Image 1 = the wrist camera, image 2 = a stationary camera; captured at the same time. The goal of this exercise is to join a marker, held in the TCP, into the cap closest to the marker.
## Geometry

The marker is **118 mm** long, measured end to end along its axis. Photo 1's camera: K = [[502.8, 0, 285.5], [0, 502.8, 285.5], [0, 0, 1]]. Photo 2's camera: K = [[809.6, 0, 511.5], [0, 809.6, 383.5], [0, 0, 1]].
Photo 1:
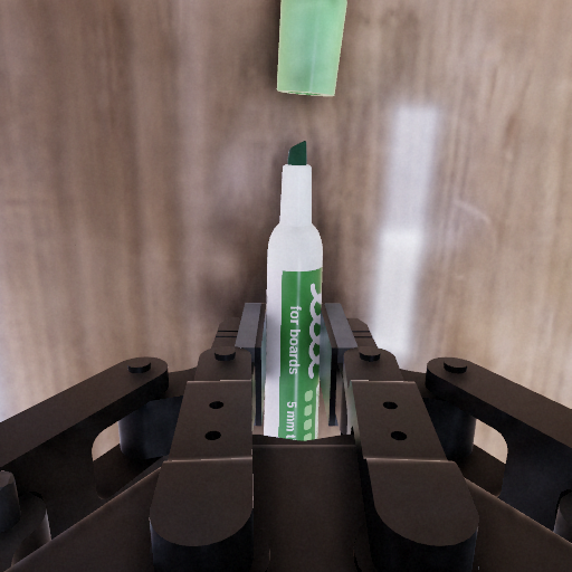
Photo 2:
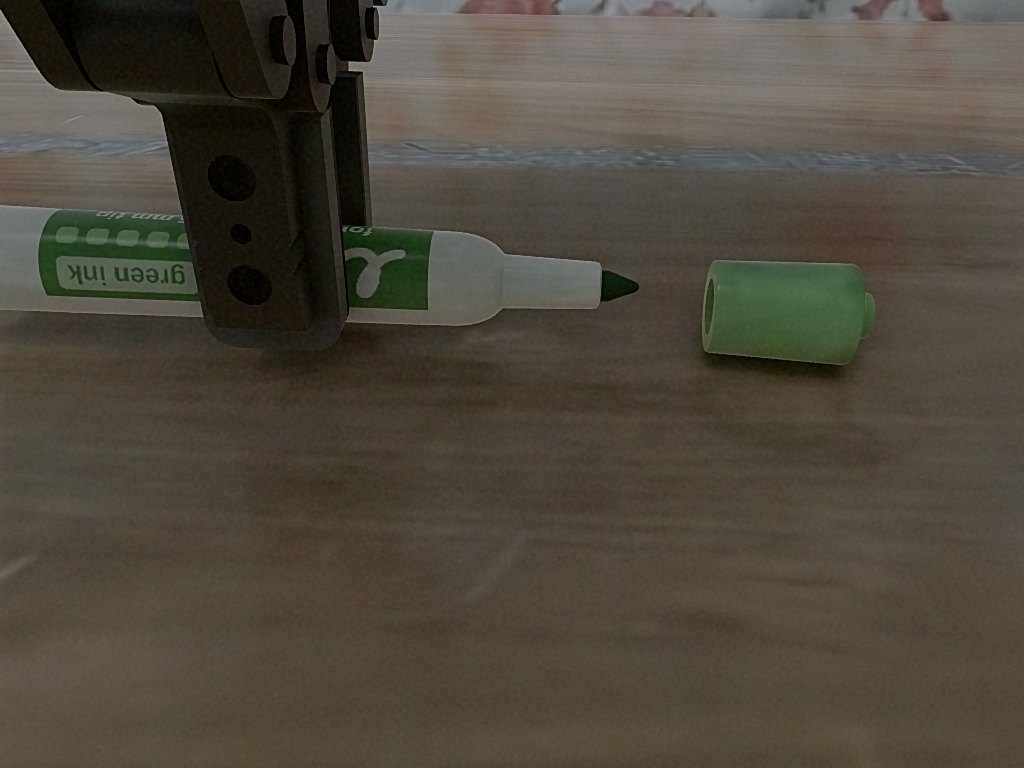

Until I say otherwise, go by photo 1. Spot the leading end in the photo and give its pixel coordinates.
(300, 140)

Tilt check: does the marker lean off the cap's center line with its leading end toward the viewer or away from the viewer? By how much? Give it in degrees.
1° away

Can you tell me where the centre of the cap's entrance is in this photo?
(305, 93)

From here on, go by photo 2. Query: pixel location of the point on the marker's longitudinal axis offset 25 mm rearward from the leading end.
(492, 280)

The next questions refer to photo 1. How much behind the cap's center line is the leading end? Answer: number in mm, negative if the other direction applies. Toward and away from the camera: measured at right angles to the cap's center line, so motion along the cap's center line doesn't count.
-3

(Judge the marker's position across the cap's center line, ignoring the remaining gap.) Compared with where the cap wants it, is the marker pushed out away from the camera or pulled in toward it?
Pulled in

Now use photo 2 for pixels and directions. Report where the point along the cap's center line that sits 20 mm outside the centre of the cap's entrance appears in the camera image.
(591, 299)

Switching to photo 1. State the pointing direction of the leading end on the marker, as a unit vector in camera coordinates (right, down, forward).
[0.02, -0.95, -0.30]

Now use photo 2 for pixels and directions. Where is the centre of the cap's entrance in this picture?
(709, 306)

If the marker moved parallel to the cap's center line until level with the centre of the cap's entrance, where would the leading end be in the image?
(711, 291)

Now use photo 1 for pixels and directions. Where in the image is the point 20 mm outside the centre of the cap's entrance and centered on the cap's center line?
(298, 168)

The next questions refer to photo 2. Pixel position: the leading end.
(638, 287)

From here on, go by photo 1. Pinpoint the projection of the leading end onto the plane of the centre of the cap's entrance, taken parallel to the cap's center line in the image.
(305, 92)

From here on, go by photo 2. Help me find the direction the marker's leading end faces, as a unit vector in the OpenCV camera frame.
[1.00, 0.05, -0.02]

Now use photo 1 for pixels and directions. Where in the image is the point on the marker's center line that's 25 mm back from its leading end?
(298, 230)

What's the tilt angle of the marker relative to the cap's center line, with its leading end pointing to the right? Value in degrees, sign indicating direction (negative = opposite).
-4

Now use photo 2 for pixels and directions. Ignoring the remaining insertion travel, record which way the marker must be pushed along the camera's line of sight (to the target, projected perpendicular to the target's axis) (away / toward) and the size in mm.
Away, 1 mm

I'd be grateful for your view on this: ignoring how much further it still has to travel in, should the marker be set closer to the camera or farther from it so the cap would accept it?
farther
